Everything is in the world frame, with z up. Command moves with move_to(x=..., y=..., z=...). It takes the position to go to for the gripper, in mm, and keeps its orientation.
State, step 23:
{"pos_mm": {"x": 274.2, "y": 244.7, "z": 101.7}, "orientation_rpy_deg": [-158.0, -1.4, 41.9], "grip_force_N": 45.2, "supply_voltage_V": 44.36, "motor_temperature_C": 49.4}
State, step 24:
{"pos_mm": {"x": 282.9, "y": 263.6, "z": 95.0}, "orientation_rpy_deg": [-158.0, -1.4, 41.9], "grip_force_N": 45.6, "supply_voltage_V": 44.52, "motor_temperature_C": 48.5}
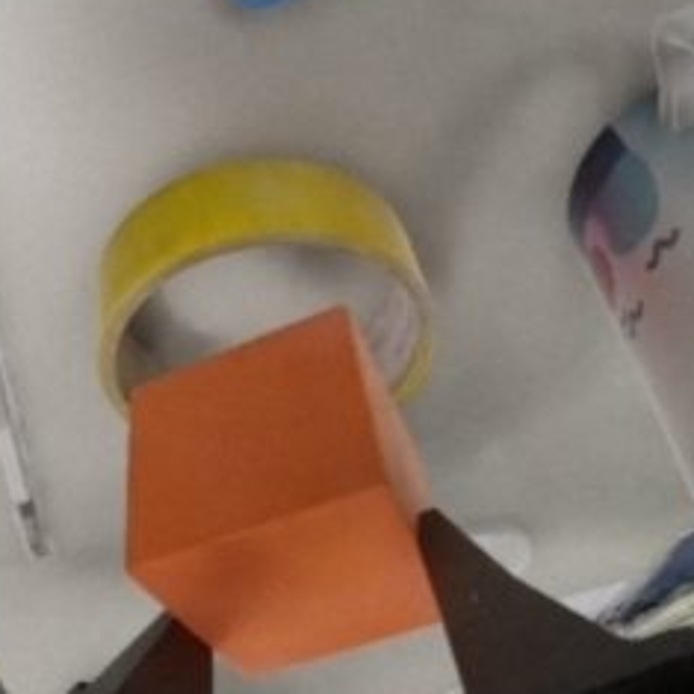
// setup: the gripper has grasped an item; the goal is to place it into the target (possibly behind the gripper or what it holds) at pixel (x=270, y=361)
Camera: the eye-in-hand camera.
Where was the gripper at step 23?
{"x": 274.2, "y": 244.7, "z": 101.7}

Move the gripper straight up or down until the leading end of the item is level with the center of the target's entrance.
move_to(x=282.9, y=263.6, z=68.5)
